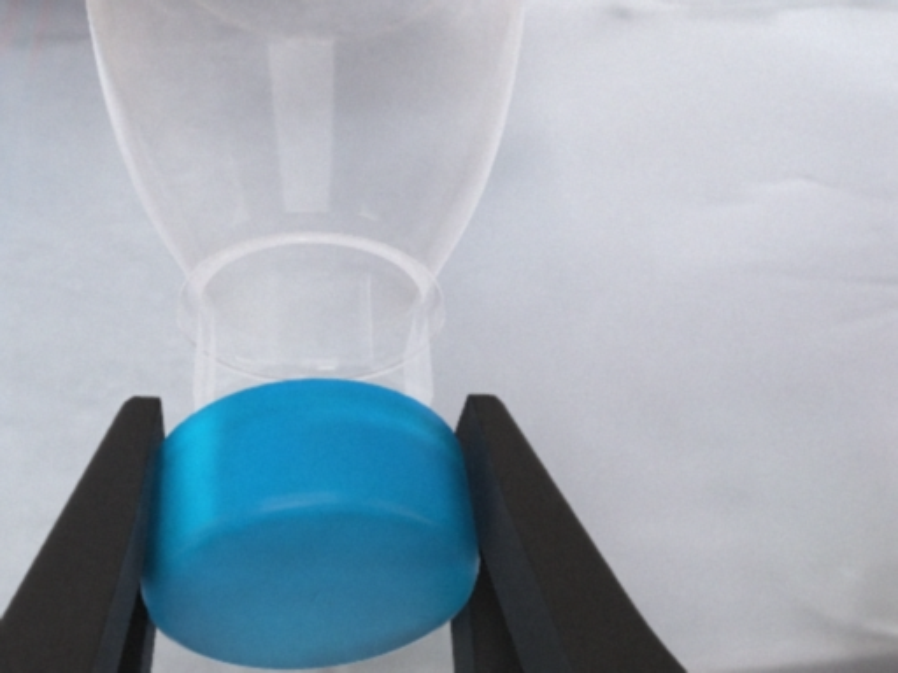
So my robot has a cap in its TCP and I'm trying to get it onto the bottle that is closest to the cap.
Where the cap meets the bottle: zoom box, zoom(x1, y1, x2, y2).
zoom(70, 163, 580, 673)
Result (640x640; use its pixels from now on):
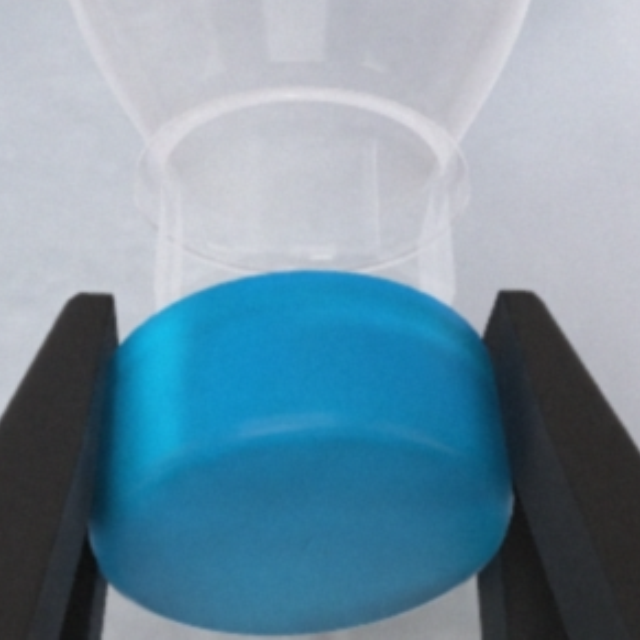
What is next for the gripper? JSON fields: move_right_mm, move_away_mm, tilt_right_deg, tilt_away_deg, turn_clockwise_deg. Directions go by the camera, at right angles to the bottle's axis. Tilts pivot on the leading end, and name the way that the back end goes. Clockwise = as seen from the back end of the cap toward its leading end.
{"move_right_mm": 0.4, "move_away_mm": 0.1, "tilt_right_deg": -2, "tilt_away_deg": 13, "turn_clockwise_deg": 0}
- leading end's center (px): (301, 396)
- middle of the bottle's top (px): (305, 317)
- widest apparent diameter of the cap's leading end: 393 px
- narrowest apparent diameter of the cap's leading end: 231 px
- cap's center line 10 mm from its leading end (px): (306, 499)
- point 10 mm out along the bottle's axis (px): (306, 424)
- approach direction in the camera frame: [-0.08, -0.85, 0.52]
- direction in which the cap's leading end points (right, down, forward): [-0.14, -0.71, 0.69]
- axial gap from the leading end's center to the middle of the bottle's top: 8 mm
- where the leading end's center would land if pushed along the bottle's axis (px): (301, 317)
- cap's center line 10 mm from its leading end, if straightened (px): (302, 512)
